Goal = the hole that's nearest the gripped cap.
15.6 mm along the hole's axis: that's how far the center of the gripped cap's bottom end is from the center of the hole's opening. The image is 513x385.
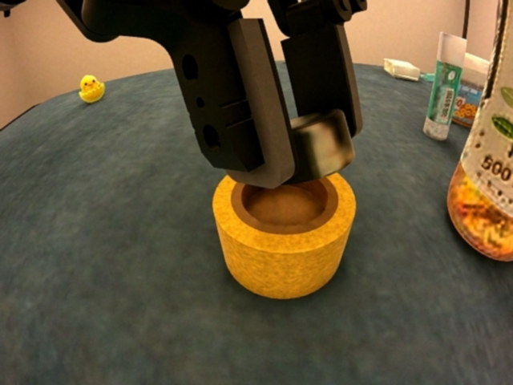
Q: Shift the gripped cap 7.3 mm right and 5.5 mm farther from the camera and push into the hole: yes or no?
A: No. That move goes the wrong way. Tilt the gripped cap's top 21° right and 18° closer to the camera, pivoting on its bottom. Move the gripped cap 7.3 mm left and 5.5 mm farther from the camera. Then push it straight in.

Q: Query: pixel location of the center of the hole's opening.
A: (284, 193)

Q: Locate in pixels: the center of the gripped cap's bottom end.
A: (307, 167)

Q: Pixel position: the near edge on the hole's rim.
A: (280, 226)

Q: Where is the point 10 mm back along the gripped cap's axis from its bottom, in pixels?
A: (297, 136)

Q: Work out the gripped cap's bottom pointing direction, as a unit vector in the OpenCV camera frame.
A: [0.35, 0.89, 0.30]

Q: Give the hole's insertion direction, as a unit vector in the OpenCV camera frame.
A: [0.05, 0.77, 0.64]

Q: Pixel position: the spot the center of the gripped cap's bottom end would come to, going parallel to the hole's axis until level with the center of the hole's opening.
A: (304, 204)
